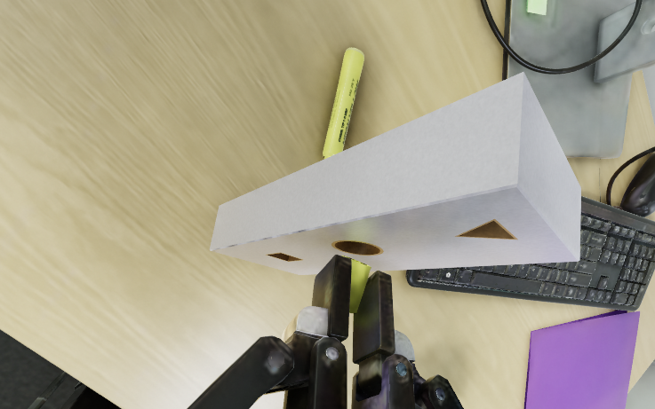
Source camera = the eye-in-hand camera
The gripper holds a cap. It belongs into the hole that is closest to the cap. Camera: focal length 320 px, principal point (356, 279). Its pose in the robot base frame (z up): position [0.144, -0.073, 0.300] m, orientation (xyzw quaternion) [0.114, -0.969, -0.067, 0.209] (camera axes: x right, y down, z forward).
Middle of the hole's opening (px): (357, 248)
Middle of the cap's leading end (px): (356, 260)
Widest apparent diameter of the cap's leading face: 32 px
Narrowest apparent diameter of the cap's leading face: 1 px
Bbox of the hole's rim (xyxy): [334, 241, 380, 254]
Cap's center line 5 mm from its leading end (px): (352, 271)
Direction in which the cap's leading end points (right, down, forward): [0.37, -0.92, -0.10]
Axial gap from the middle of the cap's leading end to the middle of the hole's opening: 7 mm
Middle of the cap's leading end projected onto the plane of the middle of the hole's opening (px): (358, 246)

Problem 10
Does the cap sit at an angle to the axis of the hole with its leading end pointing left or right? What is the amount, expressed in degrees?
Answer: Right, 14 degrees

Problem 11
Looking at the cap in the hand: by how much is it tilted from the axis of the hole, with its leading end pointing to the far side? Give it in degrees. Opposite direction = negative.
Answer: -15

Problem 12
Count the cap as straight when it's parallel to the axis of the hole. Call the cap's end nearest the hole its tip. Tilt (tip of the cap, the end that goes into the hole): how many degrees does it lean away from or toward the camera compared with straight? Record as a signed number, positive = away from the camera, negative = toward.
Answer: -15°

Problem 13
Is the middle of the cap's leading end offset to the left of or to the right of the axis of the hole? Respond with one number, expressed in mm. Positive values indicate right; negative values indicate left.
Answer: +1

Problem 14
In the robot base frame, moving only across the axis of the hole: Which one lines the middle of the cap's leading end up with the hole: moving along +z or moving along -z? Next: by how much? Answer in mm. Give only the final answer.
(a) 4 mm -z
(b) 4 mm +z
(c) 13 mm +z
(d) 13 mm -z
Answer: a

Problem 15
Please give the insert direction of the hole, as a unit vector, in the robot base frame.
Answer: [0.00, -0.96, -0.27]

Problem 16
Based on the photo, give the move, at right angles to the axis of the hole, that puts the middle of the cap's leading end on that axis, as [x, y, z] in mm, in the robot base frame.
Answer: [-1.3, 1.1, -4.0]

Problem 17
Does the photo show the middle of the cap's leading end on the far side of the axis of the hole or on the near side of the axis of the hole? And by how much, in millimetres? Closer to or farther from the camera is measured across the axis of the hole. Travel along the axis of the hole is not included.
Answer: Near side, 4 mm

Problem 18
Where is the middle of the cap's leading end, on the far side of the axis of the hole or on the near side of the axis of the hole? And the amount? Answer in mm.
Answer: Near side, 4 mm
